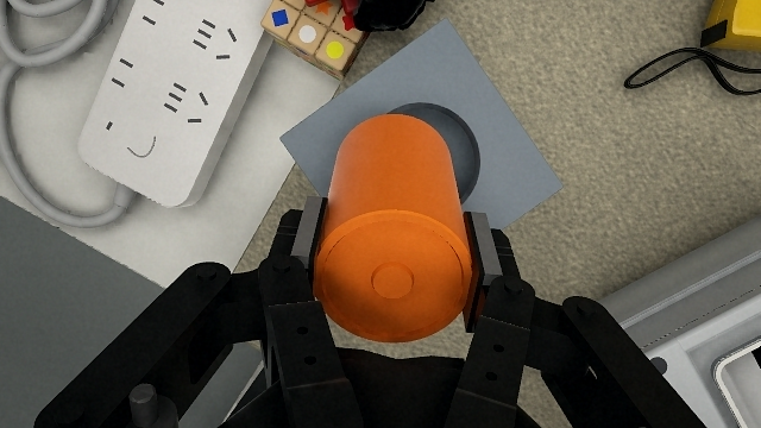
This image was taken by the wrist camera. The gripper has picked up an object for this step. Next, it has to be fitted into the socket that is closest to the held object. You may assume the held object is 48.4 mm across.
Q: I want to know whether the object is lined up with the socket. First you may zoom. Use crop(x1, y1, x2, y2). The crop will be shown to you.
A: crop(230, 0, 640, 410)
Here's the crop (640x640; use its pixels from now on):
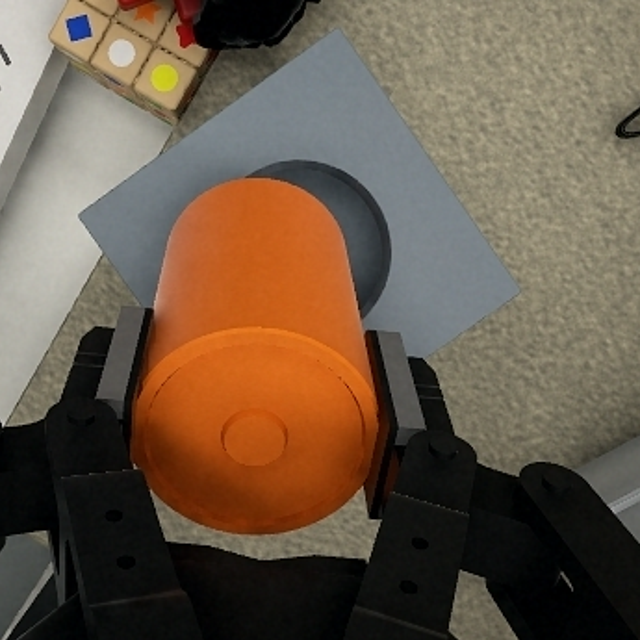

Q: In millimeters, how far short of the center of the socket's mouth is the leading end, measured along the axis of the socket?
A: Hard to tell from nearly end-on: about 0 to 27 mm. A side view would settle it.
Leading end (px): [256, 263]

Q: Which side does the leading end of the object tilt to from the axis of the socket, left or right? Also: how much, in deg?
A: Left, 0.3°
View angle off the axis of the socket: 2.5°
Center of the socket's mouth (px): [298, 253]

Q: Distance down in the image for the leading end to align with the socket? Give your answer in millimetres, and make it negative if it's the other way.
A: -3
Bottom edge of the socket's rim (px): [298, 345]

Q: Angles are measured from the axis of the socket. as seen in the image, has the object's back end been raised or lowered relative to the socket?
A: it's been lowered.

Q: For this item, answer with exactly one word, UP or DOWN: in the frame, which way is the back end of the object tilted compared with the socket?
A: DOWN
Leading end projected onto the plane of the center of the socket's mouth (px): [256, 263]
